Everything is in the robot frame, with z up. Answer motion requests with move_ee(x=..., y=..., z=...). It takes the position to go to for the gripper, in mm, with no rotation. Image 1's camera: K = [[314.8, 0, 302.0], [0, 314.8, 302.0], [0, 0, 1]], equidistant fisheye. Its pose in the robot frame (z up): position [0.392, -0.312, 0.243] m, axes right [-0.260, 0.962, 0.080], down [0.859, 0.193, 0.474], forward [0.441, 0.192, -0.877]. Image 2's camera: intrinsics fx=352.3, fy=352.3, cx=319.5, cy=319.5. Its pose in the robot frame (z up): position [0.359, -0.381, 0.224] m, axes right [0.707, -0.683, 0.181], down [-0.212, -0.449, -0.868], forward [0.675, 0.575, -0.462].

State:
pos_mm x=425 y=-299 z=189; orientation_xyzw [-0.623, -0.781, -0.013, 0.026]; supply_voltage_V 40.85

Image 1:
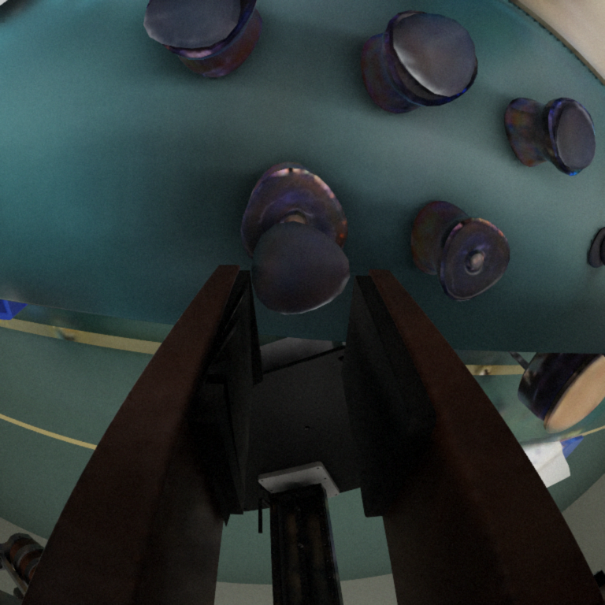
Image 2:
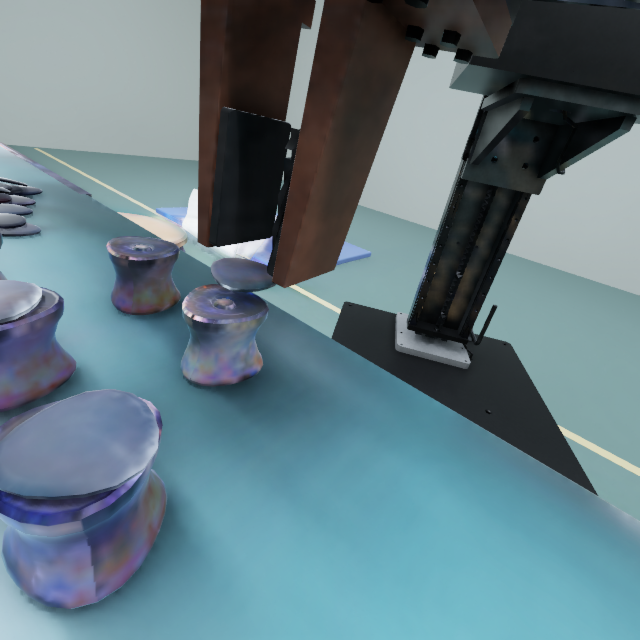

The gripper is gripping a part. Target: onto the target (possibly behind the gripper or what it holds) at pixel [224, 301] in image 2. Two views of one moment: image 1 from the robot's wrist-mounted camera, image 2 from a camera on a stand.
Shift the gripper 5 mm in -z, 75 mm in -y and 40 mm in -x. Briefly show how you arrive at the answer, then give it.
Now at x=425 y=-299 z=189
Move by x=-40 y=-75 z=-5
x: 425 - 40 = 385
y: -299 - 75 = -374
z: 189 - 5 = 184
Final answer: move_ee(x=385, y=-374, z=184)
